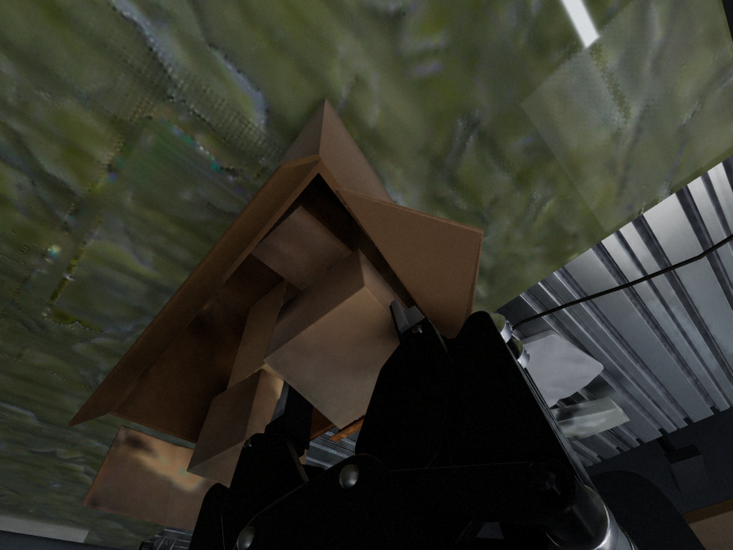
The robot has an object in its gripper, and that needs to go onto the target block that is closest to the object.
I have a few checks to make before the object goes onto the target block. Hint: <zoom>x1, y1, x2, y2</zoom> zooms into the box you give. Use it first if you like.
<zoom>150, 130, 510, 490</zoom>
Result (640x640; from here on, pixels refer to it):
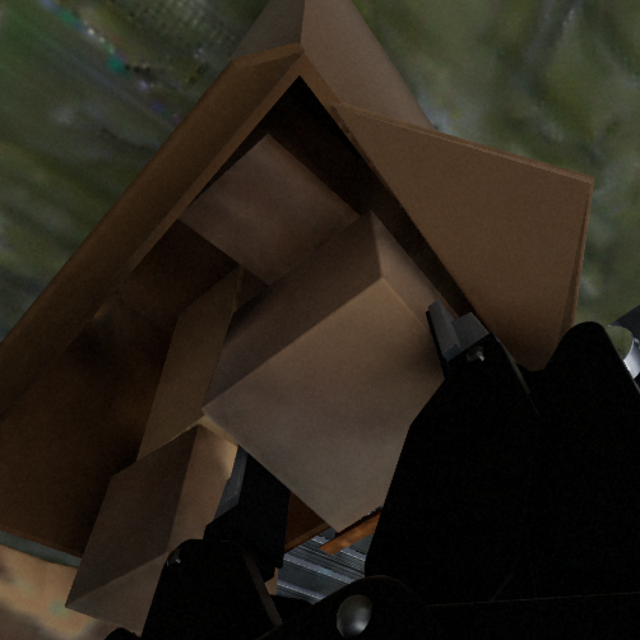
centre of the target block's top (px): (269, 217)
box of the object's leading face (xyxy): [232, 208, 468, 417]
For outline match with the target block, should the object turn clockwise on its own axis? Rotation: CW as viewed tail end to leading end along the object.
no
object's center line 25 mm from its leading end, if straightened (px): (355, 373)
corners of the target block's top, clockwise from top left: (174, 218), (267, 131), (361, 216), (271, 288)
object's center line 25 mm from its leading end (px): (354, 358)
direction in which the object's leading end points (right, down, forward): [-0.08, -0.38, 0.92]
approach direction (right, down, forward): [-0.08, -0.59, 0.80]
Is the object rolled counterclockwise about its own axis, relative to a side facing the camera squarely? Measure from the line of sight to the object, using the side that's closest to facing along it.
yes
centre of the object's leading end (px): (352, 320)
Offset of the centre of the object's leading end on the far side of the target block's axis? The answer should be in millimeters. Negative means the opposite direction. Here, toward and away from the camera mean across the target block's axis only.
+0.1
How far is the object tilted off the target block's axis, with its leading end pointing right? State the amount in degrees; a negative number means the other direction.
+1
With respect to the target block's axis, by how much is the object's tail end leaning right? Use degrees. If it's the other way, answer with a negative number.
-1
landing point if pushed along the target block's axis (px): (347, 221)
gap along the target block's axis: 64.2 mm
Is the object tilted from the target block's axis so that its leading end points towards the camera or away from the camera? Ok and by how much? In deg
14° away
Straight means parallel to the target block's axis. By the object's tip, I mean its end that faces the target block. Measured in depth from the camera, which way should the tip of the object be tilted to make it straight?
Toward the camera
